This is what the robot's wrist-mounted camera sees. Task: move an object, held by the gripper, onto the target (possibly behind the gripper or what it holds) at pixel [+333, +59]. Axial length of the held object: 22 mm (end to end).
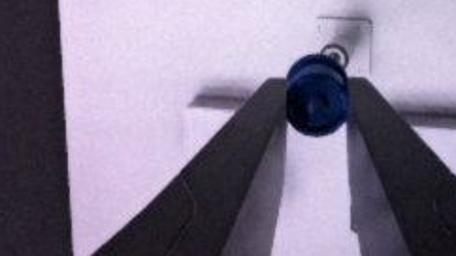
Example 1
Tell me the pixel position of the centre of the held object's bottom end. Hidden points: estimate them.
[317, 83]

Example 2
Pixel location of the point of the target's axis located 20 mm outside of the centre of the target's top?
[317, 81]

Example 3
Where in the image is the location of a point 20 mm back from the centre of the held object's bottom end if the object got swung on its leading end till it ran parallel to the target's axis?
[294, 115]

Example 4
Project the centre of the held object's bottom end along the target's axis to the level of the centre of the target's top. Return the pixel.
[332, 61]

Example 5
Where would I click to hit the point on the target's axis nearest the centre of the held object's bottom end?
[317, 81]

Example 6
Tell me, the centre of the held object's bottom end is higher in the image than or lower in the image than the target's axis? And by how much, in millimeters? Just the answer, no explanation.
0 mm
